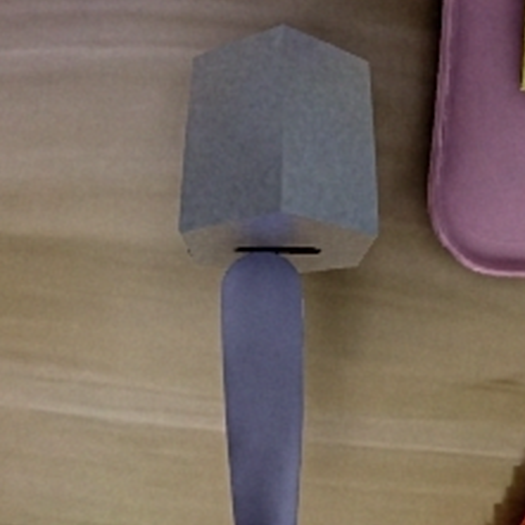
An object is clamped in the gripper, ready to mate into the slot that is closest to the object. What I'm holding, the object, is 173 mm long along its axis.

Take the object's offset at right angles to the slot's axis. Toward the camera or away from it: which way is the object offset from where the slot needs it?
Toward
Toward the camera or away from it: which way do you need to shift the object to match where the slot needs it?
Away
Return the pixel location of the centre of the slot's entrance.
(277, 249)
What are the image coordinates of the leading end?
(263, 252)
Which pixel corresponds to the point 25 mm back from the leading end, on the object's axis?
(261, 351)
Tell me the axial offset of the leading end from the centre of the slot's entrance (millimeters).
1.8
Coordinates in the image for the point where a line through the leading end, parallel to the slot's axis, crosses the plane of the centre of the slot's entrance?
(263, 245)
